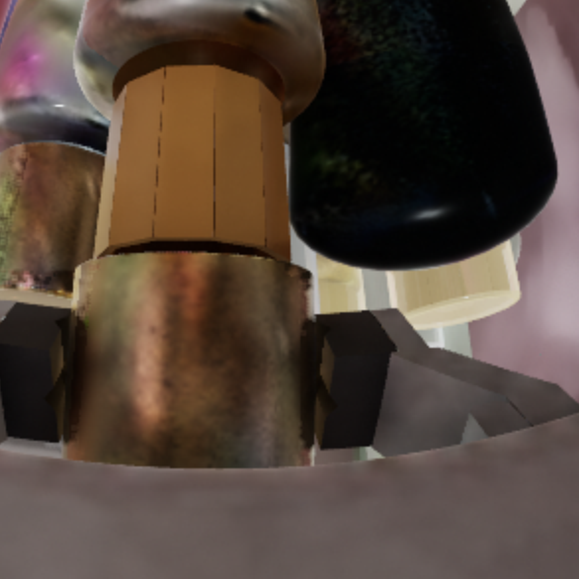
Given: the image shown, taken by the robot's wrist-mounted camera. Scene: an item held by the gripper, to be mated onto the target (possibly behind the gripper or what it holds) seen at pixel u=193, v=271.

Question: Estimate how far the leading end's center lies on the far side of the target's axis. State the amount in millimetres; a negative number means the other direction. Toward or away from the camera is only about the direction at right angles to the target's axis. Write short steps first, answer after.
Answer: Leading end at [194, 280], target at [193, 271]
Gap along the axis ≈ 2.1 mm
Pushed straight on, it lands at [194, 268]
Its miss has a component of 2.6 px towards the camera
Scale that way ≈ 1.69 px/mm
Offset = 2.6 / 1.69 = 1.5 mm
Final answer: -1.5

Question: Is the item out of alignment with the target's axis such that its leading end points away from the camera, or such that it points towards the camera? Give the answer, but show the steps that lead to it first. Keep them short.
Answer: If it were straight, the item would be seen about 74° from end-on
It's seen about 78° from end-on
Its back end leans 78 - 74 = 4° away from the camera, so its leading end points towards the camera
Final answer: Towards
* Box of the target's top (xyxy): [94, 237, 290, 295]
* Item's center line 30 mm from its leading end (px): [189, 455]
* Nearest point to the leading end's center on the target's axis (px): [192, 283]
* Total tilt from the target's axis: 5 deg
